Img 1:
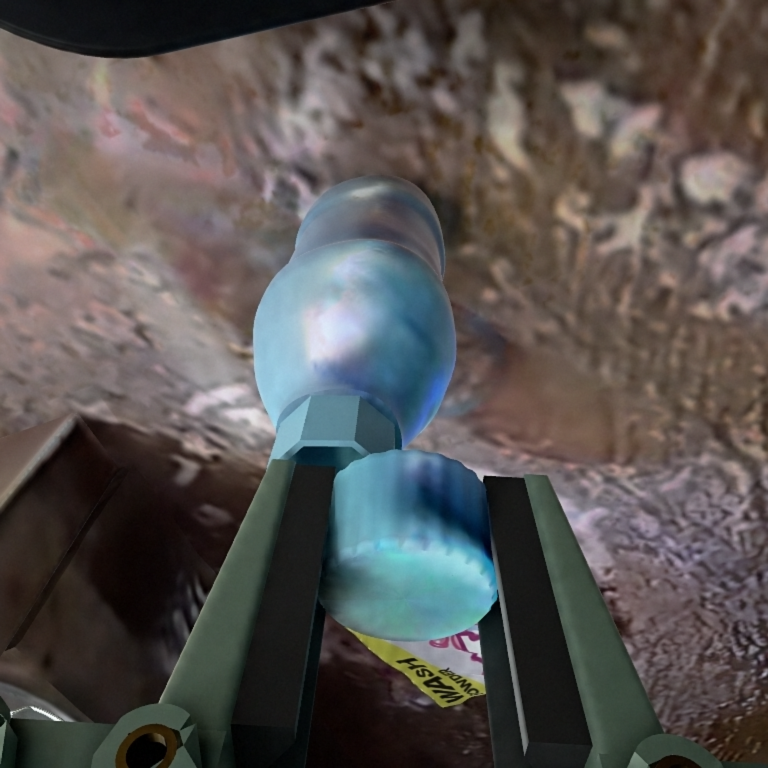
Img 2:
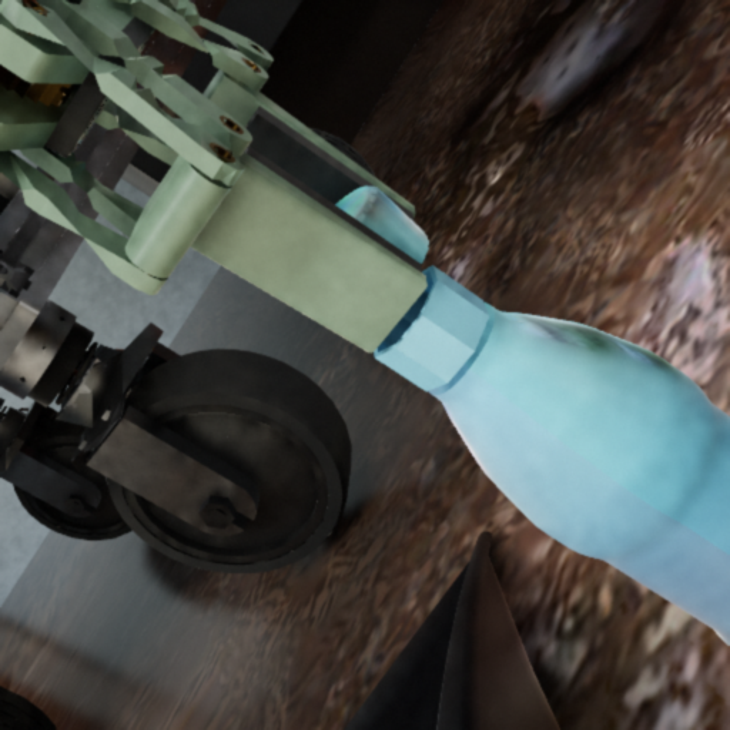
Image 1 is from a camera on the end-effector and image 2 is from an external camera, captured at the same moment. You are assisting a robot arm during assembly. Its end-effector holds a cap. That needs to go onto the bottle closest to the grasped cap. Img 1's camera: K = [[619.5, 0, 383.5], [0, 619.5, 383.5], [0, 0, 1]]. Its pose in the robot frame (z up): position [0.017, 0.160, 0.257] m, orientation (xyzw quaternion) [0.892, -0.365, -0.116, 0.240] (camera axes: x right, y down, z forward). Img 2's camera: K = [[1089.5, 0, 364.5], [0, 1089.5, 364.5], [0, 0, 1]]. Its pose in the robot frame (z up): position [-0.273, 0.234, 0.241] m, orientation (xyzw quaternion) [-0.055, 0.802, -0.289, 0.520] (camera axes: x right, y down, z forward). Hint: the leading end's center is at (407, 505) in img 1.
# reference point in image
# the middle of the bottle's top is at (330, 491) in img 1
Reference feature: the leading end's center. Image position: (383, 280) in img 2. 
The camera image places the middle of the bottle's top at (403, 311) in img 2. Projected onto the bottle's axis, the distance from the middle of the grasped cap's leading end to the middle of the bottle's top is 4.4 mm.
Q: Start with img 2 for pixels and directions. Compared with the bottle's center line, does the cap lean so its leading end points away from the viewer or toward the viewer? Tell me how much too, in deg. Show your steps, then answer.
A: If it were straight, the cap would be seen about 75° from end-on
It's seen about 72° from end-on
Its tail end leans 75 - 72 = 3° toward the viewer, so its leading end points away from the viewer
So: Away, 3°
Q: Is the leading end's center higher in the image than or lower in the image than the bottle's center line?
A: Higher
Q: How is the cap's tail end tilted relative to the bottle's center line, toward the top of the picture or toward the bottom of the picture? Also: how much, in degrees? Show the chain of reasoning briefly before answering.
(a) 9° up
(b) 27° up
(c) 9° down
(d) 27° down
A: Leading end at (383, 280)
10 mm back along its center line: (356, 254)
If it were straight, that would be at (352, 259)
The difference has a component of 6.3 px toward the top of the picture
At about 3.98 px/mm, that's 6.3 / 3.98 = 1.6 mm
Its tail end leans asin(1.6 / 10) = 9° that way, so its leading end points toward the bottom of the picture
So: a
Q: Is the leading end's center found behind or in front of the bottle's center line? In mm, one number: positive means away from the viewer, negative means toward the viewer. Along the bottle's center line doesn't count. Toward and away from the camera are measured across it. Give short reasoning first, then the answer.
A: Img 2: leading end at (383, 280), bottle at (403, 311)
Img 1: leading end at (407, 505), bottle at (330, 491)
Let g be the gap along the axis, d the offset away from img 2's camera, and s the offset downward in img 2
s ≈ -3.5 mm
In img 2 it looks 8.6 mm out along the axis: 0.96 g + 0.3 d = 8.6
In img 1 it looks 14.8 mm across the axis (right is positive): 0.9 d - 0.43 s = 14.8
Solving: g = 4.3 mm, d = 14.8 mm
So: 14.8
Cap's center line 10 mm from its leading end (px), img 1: (406, 550)
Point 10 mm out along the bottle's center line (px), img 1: (325, 526)
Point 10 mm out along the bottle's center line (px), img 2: (370, 288)
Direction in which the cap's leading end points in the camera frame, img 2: [0.69, 0.63, 0.35]
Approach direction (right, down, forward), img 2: [0.80, 0.52, 0.29]
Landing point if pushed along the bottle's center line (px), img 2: (397, 290)
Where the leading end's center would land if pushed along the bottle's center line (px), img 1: (407, 490)
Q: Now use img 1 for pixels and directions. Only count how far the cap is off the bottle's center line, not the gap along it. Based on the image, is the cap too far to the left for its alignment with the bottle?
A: No
